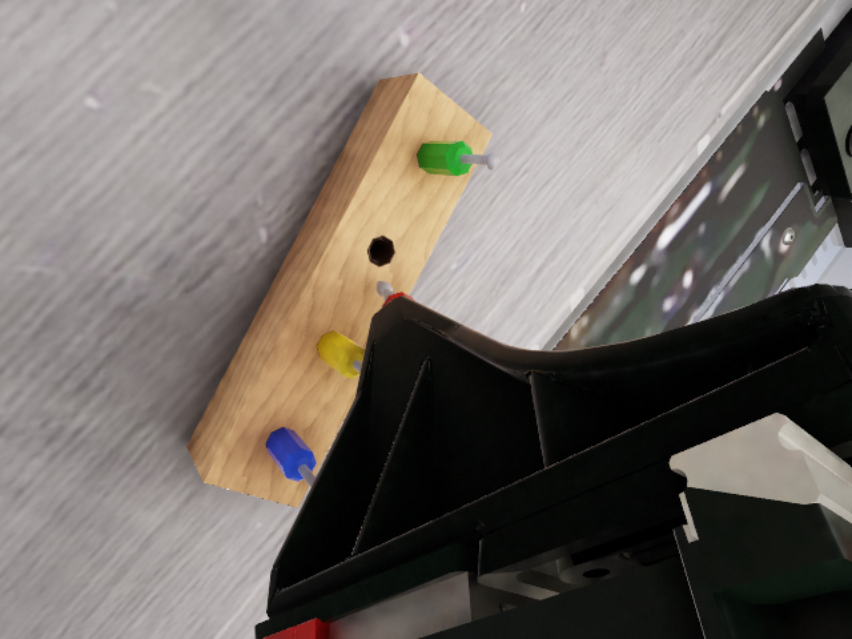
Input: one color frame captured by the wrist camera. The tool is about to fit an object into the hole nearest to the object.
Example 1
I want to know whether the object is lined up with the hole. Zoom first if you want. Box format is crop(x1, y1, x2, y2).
crop(320, 210, 480, 370)
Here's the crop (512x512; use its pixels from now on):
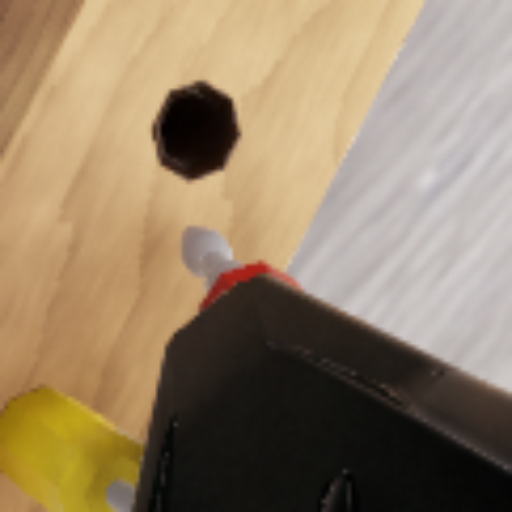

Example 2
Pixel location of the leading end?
(190, 233)

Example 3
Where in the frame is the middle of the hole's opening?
(196, 131)

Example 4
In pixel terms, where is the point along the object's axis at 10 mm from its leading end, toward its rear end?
(223, 277)

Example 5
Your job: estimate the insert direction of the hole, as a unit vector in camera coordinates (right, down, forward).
[-0.51, -0.24, 0.83]

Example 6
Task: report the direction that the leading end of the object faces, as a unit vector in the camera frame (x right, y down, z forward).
[-0.36, -0.44, 0.82]

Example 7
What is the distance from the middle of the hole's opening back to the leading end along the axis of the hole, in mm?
2

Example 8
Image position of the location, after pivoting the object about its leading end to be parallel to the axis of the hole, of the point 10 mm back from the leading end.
(240, 254)

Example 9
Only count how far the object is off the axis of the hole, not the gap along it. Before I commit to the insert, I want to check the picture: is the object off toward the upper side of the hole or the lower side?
It's off toward the lower side in the picture.

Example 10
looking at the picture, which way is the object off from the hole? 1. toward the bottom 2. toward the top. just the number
1

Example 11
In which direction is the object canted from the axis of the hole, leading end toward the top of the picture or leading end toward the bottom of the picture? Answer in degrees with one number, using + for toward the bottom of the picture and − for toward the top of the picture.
-14

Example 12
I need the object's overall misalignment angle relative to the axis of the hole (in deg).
14
